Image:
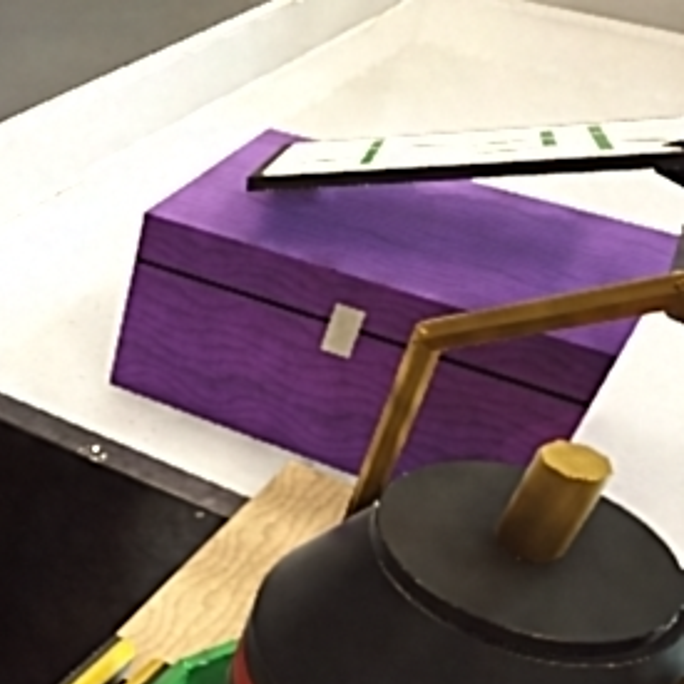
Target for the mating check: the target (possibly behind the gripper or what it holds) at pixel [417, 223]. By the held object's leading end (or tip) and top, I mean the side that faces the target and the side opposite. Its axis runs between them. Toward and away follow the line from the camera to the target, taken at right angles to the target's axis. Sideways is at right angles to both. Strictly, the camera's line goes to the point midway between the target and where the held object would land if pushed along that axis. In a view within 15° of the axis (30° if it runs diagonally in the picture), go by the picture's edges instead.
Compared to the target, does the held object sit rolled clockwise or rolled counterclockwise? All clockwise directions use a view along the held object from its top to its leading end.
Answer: counterclockwise
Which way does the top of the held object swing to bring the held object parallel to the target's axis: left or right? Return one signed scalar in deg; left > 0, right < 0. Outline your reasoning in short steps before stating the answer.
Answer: Leading end at (478, 160)
10 mm back along its center line: (483, 135)
If it were straight, that would be at (488, 136)
The difference has a component of 5.3 px left
At about 2.3 px/mm, that's 5.3 / 2.3 = 2.3 mm
Its top leans asin(2.3 / 10) = 13° that way, so its leading end points right
Answer: -13
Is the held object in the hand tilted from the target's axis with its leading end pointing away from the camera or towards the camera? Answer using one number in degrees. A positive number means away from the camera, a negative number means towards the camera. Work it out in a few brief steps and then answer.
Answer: If it were straight, the held object would be seen about 74° from end-on
It's seen about 83° from end-on
Its top leans 83 - 74 = 9° away from the camera, so its leading end points towards the camera
Answer: -9
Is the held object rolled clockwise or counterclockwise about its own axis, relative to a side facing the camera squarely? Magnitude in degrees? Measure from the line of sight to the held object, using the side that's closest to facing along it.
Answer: counterclockwise, 1°
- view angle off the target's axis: 71°
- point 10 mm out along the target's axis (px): (425, 202)
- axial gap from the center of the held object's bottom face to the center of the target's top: 34.4 mm
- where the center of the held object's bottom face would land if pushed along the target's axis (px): (447, 236)
